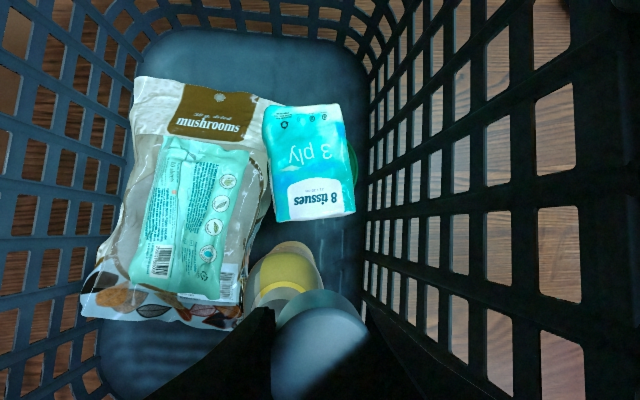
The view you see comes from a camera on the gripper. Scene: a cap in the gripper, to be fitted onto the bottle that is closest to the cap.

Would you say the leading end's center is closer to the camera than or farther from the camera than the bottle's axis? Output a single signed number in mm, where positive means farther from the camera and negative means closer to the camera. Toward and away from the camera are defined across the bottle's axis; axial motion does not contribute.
-5.6
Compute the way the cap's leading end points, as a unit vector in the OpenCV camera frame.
[-0.05, 0.12, 0.99]
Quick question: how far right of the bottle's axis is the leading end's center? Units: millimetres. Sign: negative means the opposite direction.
15.6
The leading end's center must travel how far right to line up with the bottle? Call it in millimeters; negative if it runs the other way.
-15.6
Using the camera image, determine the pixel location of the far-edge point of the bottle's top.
(277, 364)
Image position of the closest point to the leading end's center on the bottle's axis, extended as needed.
(274, 350)
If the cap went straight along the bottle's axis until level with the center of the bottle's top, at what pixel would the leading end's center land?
(316, 318)
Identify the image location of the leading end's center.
(319, 334)
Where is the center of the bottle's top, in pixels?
(279, 331)
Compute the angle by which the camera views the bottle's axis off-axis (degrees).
19°
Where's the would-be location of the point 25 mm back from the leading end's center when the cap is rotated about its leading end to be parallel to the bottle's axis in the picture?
(324, 368)
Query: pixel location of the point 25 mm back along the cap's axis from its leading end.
(323, 367)
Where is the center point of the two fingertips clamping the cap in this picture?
(319, 322)
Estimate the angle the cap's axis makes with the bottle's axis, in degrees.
1°
